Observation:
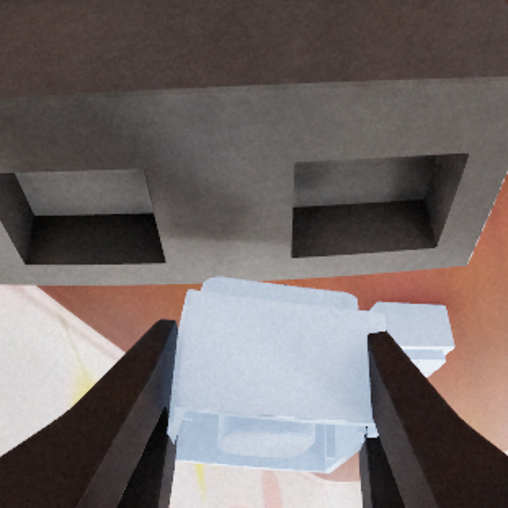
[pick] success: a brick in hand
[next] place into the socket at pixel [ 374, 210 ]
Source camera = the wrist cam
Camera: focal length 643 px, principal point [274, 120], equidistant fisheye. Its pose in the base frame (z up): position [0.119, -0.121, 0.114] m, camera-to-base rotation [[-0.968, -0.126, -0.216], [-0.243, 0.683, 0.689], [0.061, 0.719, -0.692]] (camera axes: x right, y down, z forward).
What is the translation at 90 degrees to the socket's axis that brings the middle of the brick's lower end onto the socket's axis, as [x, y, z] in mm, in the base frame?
[-23.5, -2.6, 0.0]
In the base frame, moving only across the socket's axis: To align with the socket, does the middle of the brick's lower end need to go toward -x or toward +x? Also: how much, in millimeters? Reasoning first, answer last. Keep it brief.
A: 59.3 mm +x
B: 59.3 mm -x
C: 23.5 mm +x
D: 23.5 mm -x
Move to the right ≈ 22.8 mm, along [-0.93, -0.37, 0.00]
Move further from the camera ≈ 6.2 mm, along [-0.37, 0.93, 0.00]
x: 22.8 × -0.93 + 6.2 × -0.37 = -23.5 mm
So: D
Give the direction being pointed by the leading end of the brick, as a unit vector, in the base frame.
[-0.08, 0.00, -1.00]
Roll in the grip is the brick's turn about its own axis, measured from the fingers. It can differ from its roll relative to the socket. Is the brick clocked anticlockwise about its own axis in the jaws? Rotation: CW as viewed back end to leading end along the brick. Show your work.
Across its leading end, its midline runs from [195, 309] to [339, 326]
Square in the fingers, that would run from [195, 316] to [342, 319]
So it's rolled about 13° clockwise
So: no
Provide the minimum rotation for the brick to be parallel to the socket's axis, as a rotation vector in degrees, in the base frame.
[0, -5, 0]
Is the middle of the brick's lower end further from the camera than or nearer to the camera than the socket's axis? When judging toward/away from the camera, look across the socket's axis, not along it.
nearer
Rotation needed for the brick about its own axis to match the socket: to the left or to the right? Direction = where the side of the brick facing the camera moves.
left
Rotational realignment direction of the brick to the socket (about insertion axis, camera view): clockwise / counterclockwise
counterclockwise
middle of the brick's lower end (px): [268, 319]
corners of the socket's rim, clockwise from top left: [294, 162], [469, 152], [436, 247], [291, 258]
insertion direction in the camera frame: [-0.06, -0.72, 0.69]
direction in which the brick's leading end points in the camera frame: [0.02, -0.71, 0.71]
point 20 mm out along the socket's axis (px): [389, 294]
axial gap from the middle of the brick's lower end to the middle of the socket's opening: 25.0 mm
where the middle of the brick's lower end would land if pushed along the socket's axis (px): [261, 207]
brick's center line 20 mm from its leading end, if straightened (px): [275, 424]
